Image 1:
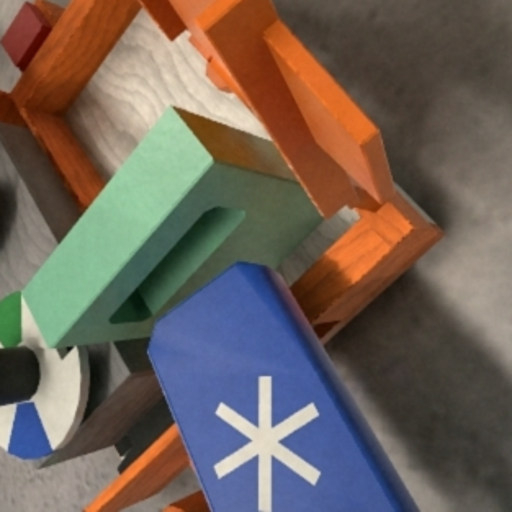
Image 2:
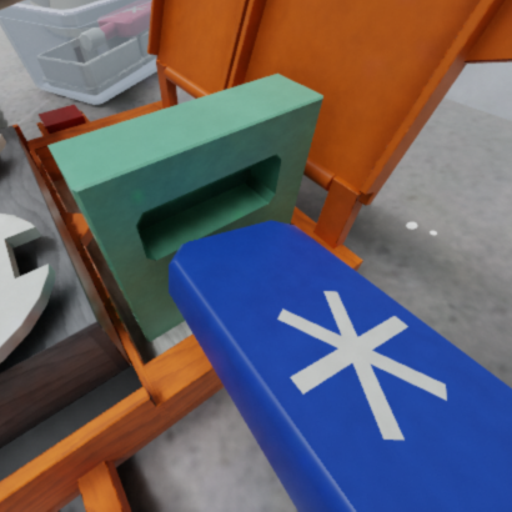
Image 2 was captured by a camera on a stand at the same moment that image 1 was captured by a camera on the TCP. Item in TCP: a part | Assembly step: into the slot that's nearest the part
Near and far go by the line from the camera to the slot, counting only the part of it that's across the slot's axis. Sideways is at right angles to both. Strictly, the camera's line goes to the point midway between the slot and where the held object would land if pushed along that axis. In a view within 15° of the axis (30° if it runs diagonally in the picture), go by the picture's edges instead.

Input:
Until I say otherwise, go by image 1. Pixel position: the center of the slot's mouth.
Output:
[176, 268]

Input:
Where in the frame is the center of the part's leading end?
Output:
[204, 294]

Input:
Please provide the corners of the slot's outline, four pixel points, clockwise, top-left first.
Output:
[210, 205], [250, 211], [148, 320], [103, 324]

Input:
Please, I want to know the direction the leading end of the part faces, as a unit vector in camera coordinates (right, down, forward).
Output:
[-0.39, -0.72, 0.57]

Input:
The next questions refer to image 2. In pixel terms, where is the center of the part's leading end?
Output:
[226, 245]

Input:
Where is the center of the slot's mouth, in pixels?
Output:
[216, 207]

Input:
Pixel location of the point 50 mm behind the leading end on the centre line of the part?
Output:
[379, 409]

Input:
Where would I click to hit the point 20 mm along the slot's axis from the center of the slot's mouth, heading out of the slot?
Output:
[262, 254]

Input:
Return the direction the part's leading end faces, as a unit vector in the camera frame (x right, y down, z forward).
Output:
[-0.50, -0.55, 0.67]

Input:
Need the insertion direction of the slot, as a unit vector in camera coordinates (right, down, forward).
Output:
[-0.56, -0.63, 0.54]

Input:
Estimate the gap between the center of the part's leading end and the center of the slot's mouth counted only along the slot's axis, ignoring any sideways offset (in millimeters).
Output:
8 mm

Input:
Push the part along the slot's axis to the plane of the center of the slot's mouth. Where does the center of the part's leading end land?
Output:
[211, 229]

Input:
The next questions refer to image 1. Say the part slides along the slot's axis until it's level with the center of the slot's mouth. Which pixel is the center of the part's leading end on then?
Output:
[189, 273]

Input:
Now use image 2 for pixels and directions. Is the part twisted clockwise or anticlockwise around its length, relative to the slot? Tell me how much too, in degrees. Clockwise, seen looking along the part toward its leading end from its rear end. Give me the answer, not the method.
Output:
clockwise, 12°

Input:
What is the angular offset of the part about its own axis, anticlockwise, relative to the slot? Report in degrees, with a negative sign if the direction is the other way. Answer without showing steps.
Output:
-12

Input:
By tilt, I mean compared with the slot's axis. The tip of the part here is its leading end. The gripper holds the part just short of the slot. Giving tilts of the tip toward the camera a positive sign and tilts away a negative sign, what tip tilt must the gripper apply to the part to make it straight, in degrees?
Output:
+9°

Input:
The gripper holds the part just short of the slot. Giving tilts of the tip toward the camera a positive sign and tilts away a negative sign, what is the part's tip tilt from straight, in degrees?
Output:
-9°

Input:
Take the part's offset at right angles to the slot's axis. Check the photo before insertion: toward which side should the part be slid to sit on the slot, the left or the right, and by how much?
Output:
The right, 5 mm

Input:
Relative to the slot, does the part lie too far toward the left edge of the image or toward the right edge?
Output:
It lies too far toward the left edge.

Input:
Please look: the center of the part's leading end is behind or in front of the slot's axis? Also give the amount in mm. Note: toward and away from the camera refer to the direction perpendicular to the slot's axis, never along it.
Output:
behind, 6 mm

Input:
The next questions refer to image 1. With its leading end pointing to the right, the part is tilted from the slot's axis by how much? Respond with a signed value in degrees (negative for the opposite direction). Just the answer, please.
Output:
7

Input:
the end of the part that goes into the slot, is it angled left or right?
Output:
right
